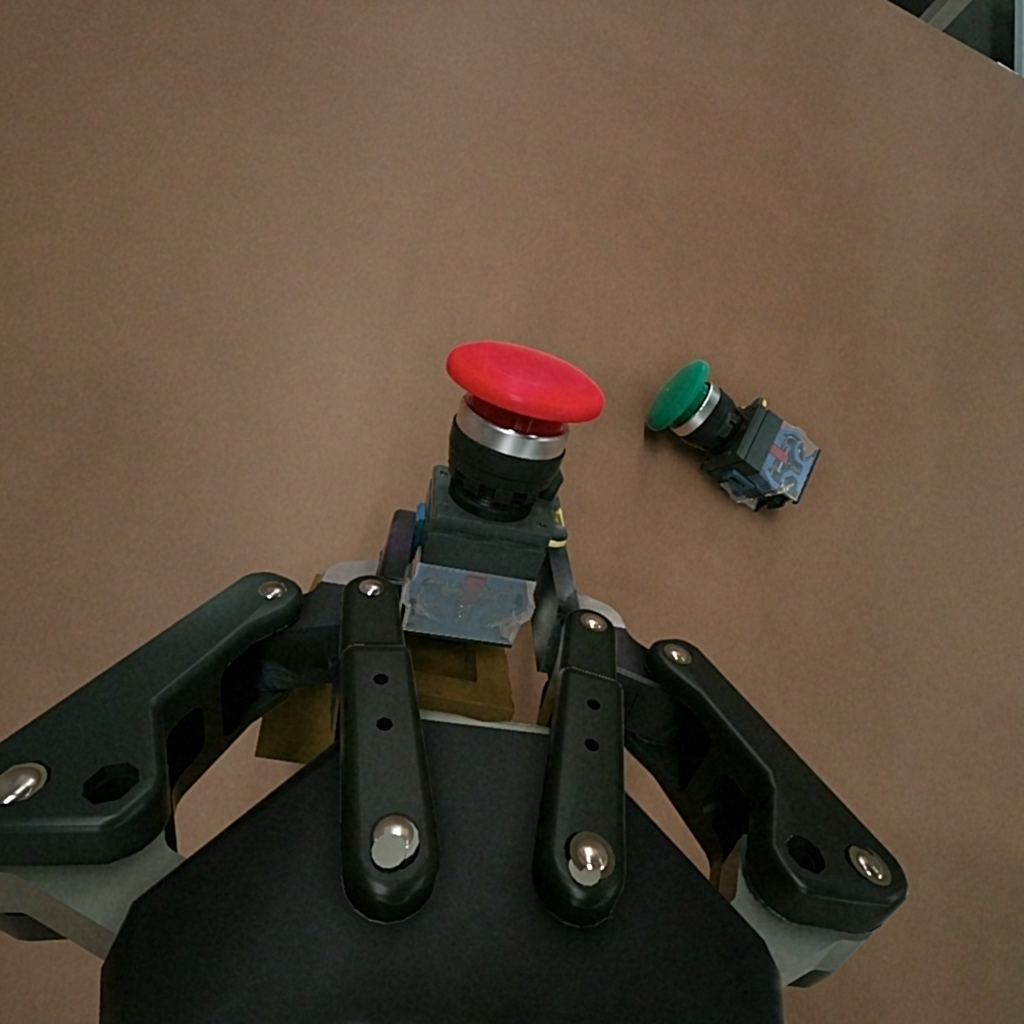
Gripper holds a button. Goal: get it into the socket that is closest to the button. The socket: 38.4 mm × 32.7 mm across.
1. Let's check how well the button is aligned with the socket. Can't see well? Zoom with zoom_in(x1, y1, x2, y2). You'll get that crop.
zoom_in(300, 290, 750, 740)
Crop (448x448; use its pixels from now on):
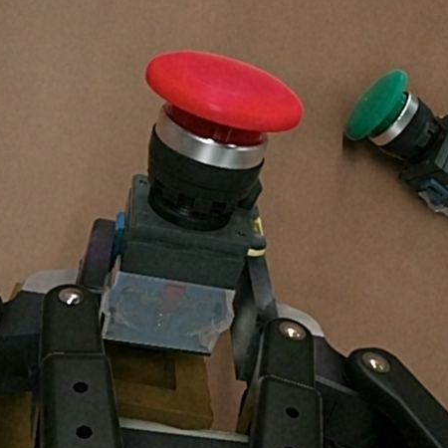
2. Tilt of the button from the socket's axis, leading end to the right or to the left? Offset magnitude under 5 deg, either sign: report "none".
none
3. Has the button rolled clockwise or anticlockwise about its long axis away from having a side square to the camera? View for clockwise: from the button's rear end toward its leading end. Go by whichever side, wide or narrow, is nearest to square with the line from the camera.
anticlockwise
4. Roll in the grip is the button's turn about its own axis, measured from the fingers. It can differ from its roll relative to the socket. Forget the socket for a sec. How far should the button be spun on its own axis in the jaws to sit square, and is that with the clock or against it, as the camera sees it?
4 degrees with the clock
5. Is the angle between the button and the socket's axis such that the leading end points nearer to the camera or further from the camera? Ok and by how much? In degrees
further, 10 deg
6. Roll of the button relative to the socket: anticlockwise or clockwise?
anticlockwise
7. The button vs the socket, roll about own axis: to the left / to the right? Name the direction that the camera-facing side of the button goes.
right
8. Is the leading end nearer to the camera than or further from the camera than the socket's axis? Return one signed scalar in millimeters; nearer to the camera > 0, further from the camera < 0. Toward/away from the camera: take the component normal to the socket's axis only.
-4
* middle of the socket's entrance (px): (114, 344)
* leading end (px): (154, 319)
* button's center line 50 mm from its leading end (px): (198, 179)
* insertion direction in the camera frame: [-0.30, 0.90, 0.33]
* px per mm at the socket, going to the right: 3.3
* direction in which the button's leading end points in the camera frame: [-0.28, 0.83, 0.49]
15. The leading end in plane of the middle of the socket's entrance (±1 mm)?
no
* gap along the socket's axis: 10 mm
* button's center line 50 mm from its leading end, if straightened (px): (202, 169)
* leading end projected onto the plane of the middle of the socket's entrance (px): (146, 345)
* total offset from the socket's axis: 10 mm
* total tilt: 10 deg
